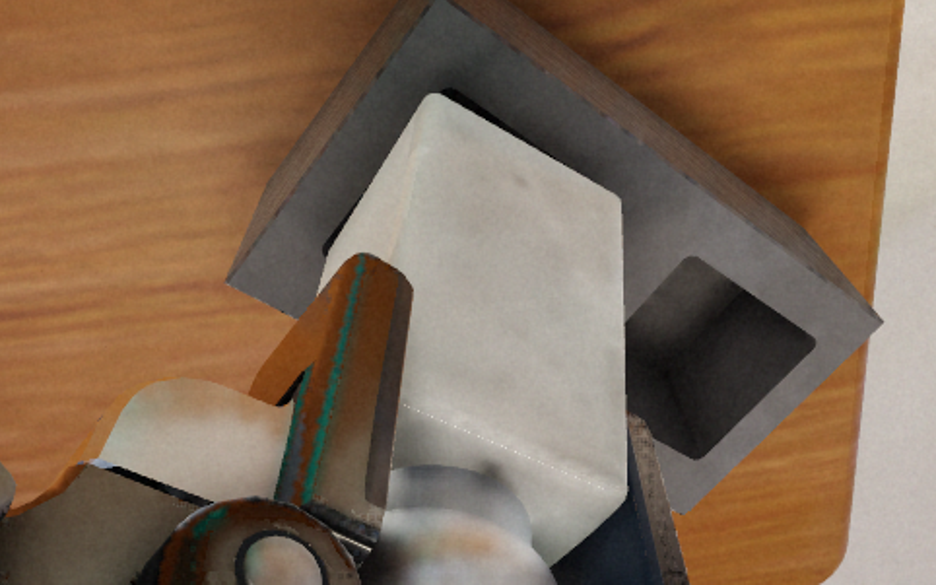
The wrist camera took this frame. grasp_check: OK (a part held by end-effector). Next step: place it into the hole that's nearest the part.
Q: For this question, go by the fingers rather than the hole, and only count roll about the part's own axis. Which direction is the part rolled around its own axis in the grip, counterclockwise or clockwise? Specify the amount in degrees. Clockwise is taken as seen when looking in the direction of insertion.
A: Counterclockwise, 6°
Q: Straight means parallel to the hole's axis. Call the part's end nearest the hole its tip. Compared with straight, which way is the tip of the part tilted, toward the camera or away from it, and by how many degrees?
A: Toward the camera, 4°
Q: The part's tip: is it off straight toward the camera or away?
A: Toward, by 4°.
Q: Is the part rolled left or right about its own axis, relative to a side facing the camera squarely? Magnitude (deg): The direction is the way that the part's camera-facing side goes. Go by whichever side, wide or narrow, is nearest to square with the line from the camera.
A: Right, 24°
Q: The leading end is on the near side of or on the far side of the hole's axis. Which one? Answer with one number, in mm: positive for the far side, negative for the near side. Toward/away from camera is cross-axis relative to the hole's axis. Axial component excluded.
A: -2
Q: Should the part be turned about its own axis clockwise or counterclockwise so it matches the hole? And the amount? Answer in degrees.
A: Clockwise, 6°
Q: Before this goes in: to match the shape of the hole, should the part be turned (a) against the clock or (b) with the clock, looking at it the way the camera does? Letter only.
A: b
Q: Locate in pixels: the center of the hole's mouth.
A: [472, 228]
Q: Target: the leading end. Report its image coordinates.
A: [474, 227]
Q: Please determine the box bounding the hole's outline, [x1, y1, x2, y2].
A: [316, 82, 622, 350]
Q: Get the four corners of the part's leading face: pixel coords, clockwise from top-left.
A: [430, 86], [625, 198], [509, 343], [325, 255]
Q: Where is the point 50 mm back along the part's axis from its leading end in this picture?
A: [442, 474]
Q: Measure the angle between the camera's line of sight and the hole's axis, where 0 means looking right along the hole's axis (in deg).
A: 28°
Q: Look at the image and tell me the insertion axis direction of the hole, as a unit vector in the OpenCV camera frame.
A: [-0.16, -0.44, 0.88]
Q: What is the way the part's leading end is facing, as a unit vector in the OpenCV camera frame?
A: [-0.05, -0.50, 0.87]
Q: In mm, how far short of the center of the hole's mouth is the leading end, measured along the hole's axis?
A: 4 mm
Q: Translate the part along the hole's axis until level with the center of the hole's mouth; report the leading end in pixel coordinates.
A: [473, 215]
